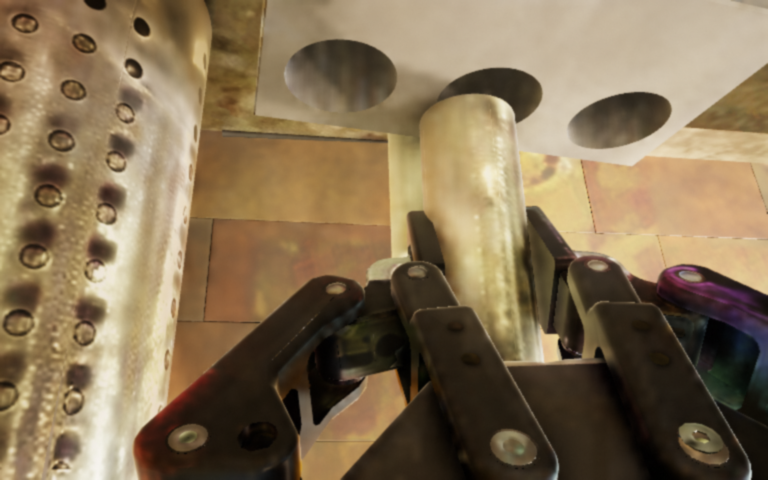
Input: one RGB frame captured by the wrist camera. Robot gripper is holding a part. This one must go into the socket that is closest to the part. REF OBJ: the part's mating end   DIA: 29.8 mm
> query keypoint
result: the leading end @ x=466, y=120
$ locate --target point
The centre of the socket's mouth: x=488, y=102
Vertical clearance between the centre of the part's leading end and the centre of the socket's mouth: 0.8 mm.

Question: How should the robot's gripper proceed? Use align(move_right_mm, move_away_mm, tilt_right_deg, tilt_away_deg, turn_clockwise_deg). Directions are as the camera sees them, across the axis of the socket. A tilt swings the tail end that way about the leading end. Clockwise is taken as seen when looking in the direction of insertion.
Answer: align(7.4, -6.9, 0, -1, 0)

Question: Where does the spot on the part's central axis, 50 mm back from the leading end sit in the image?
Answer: x=479, y=271

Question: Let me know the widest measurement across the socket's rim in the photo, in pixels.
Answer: 107 px

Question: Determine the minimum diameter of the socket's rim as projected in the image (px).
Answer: 62 px

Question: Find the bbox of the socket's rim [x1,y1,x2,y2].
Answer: [436, 67, 542, 131]

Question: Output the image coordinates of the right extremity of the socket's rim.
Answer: x=542, y=94

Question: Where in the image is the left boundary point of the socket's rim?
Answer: x=436, y=109

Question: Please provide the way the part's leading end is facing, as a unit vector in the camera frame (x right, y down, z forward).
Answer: [-0.02, -0.93, 0.37]

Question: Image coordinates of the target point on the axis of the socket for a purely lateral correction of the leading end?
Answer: x=488, y=104

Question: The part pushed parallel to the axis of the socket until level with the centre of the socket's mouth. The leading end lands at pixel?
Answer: x=466, y=118

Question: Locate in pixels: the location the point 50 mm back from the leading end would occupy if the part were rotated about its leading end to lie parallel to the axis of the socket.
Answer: x=480, y=269
